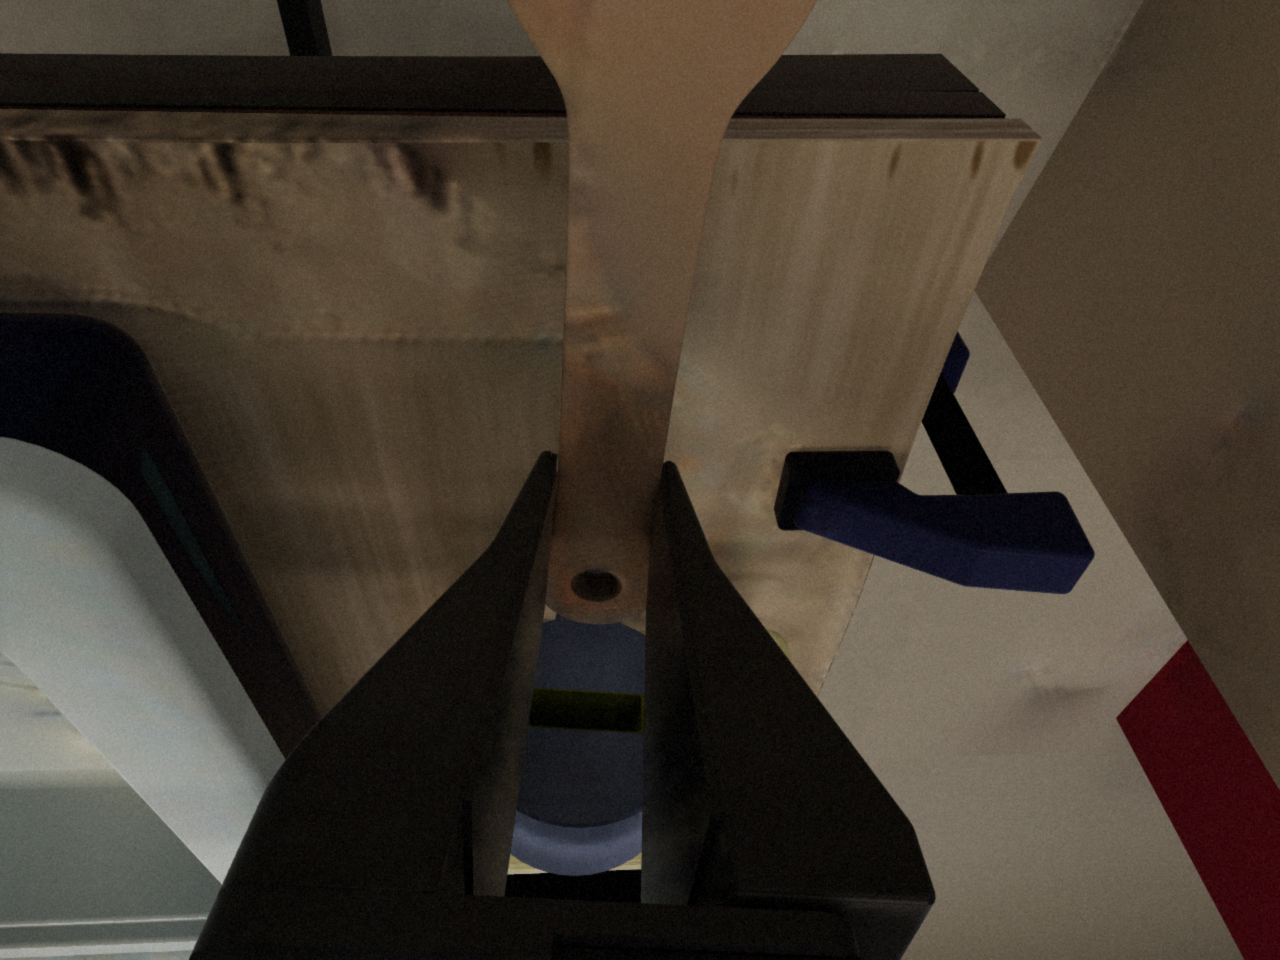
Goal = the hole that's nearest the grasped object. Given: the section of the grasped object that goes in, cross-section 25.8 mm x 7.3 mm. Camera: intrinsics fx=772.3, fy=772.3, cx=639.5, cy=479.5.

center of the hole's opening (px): (582, 709)
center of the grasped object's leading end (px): (593, 611)
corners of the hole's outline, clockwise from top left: (524, 688), (641, 695), (640, 731), (519, 724)
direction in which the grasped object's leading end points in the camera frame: [-0.11, 0.72, 0.69]
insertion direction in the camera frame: [-0.09, 0.71, 0.70]
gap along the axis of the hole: 30.4 mm
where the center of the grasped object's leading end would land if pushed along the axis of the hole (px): (587, 686)
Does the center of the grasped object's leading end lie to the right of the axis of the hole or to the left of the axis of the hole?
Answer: right
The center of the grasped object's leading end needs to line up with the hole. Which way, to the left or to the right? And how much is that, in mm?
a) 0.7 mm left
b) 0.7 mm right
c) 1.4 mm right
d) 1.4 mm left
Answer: a
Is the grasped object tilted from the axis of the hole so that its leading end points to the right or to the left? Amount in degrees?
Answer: 1° left
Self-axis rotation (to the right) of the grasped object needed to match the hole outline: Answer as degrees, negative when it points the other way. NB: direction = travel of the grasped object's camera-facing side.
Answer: 0
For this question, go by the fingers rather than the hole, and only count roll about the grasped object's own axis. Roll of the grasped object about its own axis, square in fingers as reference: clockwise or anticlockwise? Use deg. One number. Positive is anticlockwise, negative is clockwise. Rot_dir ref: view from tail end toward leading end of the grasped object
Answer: 0
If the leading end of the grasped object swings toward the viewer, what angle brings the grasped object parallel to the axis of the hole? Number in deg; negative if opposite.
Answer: -1
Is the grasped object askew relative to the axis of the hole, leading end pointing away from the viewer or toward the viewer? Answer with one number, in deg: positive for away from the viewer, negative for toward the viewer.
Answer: -1
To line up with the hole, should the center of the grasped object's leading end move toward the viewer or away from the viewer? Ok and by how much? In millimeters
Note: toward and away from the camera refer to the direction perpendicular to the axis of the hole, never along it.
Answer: 6.2 mm toward
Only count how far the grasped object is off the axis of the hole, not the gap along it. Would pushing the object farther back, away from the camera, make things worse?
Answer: Yes
